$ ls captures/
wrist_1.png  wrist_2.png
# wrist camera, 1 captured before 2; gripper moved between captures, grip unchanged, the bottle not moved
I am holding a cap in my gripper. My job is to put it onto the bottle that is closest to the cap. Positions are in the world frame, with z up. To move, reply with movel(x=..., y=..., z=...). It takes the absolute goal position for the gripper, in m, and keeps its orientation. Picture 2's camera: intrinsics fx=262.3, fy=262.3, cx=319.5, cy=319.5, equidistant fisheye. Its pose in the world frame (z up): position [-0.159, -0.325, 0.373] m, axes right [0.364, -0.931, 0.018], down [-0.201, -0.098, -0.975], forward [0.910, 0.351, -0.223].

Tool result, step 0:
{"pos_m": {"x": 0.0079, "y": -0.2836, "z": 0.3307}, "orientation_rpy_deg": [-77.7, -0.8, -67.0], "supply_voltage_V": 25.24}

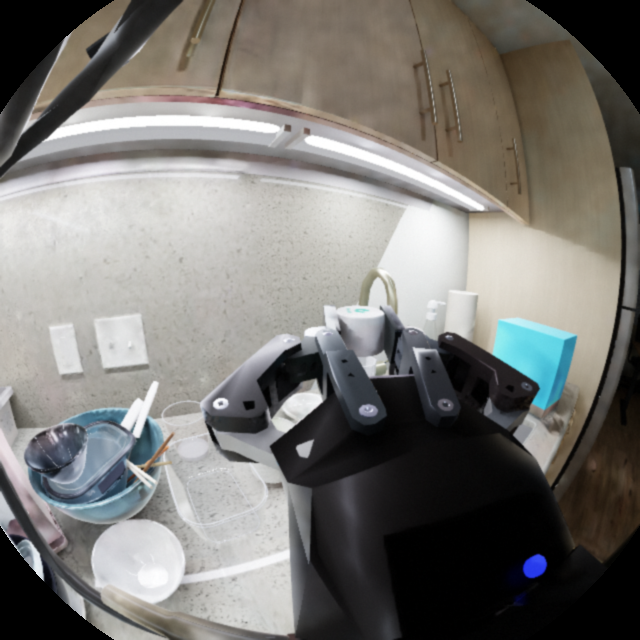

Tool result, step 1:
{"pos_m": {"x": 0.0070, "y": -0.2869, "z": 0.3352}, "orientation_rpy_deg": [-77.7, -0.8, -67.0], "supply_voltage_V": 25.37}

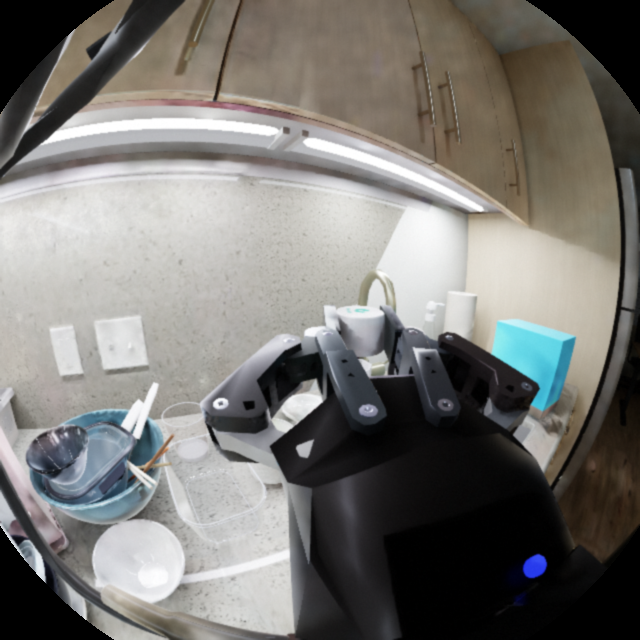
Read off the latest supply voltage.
25.37 V

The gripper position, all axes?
{"x": 0.0070, "y": -0.2869, "z": 0.3352}

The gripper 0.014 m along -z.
movel(x=0.0070, y=-0.2869, z=0.3212)

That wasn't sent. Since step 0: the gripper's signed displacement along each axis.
{"x": -0.0009, "y": -0.0033, "z": 0.0045}
